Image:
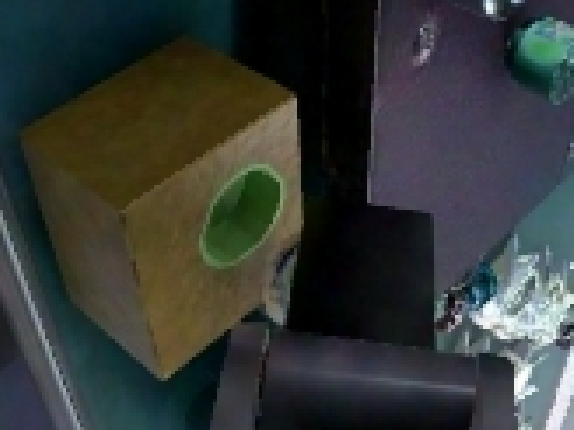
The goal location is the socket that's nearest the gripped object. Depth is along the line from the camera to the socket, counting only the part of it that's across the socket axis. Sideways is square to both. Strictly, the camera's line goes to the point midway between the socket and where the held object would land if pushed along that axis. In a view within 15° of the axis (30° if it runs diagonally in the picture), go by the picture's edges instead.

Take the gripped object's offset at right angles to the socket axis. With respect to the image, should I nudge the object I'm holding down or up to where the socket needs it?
up
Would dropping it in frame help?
No
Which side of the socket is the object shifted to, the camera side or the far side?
The far side, 4 mm.
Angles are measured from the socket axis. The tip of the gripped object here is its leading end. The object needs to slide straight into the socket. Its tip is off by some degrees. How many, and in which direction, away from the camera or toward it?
4 degrees, toward the camera.
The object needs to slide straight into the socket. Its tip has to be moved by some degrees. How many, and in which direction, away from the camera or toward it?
4 degrees, away from the camera.
